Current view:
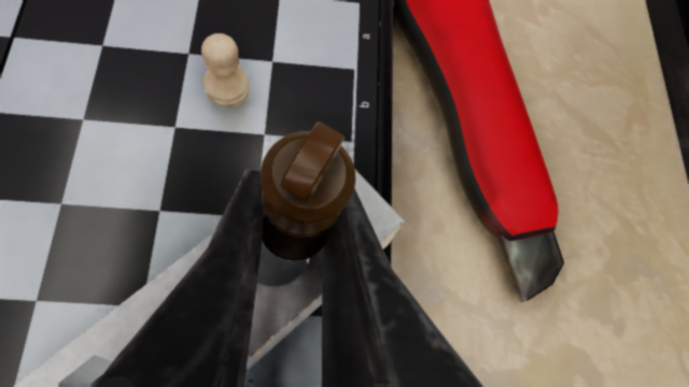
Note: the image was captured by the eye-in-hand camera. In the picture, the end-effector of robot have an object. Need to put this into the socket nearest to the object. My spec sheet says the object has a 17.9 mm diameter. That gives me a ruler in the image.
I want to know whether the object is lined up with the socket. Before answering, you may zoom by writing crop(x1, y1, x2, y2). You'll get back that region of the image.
crop(80, 30, 400, 350)
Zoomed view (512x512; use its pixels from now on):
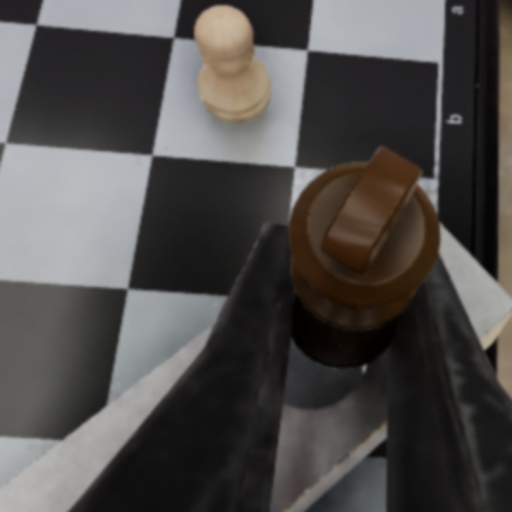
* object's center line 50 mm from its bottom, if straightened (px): (346, 179)
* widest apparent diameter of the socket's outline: 115 px
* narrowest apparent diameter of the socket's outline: 110 px
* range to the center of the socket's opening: 14.2 cm

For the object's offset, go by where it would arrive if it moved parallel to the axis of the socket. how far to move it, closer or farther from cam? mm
closer, 3 mm

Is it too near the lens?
No
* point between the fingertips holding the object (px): (351, 226)
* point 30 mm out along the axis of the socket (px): (305, 298)

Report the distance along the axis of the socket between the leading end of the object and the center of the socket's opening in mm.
Unclear from nearly end-on: probably 4 to 19 mm. A side view would help.

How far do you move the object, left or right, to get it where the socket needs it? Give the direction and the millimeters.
5 mm left

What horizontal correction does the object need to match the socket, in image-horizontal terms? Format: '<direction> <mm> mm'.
left 5 mm
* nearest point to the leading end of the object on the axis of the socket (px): (309, 336)
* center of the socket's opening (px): (310, 352)
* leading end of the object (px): (342, 317)

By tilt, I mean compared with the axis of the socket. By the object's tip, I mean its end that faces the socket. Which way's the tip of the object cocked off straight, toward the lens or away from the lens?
Away

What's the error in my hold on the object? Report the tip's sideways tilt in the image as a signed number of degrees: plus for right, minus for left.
-3°

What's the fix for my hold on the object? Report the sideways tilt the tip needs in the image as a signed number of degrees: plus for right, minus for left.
3°
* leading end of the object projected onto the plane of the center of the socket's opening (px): (341, 334)
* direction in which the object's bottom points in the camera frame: [-0.15, 0.28, 0.95]
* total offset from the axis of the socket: 6 mm
